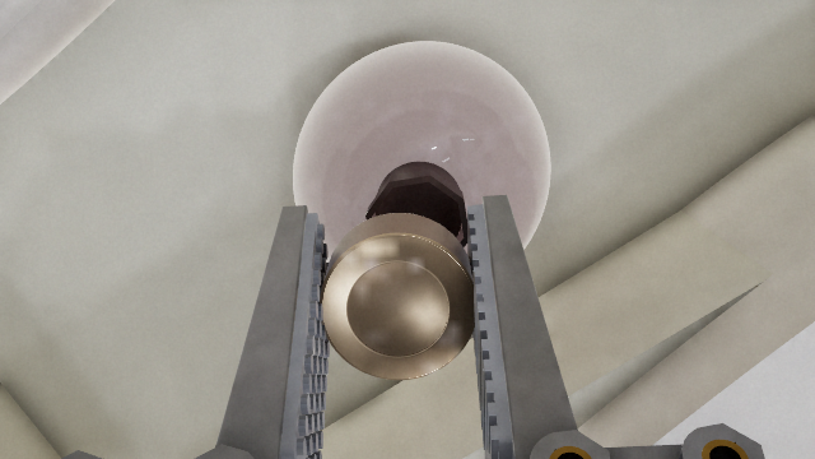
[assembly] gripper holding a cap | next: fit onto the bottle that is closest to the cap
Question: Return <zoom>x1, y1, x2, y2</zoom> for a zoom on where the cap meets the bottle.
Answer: <zoom>310, 100, 590, 380</zoom>
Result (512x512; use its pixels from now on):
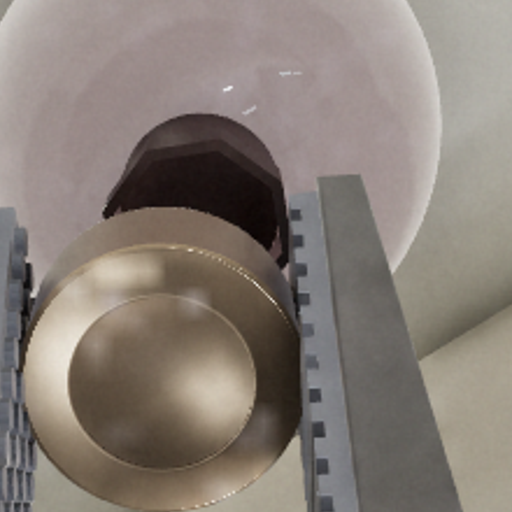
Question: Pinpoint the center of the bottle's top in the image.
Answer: (197, 233)
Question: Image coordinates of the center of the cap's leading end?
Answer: (165, 333)
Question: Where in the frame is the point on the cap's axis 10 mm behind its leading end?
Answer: (163, 367)
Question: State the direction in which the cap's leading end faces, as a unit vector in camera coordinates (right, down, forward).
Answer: [0.01, -0.29, 0.96]
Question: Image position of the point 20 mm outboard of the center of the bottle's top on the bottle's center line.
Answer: (195, 272)
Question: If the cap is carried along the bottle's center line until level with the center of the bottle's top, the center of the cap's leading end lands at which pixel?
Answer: (171, 282)
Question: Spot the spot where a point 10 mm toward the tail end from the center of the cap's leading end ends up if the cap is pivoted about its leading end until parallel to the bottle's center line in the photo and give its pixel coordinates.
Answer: (161, 360)
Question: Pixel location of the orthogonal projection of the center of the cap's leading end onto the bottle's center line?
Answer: (194, 278)
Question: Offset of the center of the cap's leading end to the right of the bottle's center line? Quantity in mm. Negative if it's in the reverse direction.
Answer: -3
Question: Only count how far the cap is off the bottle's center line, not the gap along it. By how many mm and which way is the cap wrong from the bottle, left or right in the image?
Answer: 3 mm left
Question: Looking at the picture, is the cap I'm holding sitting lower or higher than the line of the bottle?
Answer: lower
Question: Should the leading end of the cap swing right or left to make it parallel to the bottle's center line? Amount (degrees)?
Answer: Right, 1°
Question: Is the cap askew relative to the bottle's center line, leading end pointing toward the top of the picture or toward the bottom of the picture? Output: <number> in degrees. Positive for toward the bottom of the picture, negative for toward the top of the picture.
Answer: -4
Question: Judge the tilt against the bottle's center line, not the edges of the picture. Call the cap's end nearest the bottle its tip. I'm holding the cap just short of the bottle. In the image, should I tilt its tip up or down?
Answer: Down
